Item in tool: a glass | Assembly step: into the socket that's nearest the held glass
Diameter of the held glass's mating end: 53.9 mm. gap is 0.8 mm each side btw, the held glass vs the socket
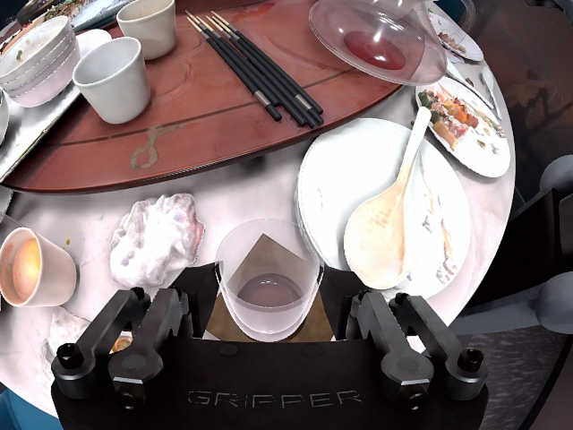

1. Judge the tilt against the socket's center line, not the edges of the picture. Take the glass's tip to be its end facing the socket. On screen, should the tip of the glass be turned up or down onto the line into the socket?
up

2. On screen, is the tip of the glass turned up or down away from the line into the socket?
down

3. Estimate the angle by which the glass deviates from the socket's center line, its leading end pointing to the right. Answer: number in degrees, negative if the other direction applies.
3

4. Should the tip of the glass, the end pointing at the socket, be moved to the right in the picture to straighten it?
No
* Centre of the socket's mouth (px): [271, 309]
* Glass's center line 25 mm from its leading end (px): [268, 295]
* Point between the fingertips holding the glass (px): [269, 266]
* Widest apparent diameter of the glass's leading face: 68 px
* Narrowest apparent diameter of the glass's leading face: 62 px
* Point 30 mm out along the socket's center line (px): [274, 309]
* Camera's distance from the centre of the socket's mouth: 20.3 cm
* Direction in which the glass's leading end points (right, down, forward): [-0.07, 0.66, 0.75]

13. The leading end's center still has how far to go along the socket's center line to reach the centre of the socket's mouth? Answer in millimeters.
Hard to tell when looking along the axis: probably 0 to 15 mm. A look from the side would help.
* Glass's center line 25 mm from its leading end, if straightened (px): [270, 309]
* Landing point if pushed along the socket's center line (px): [267, 309]
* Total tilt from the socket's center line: 21 degrees
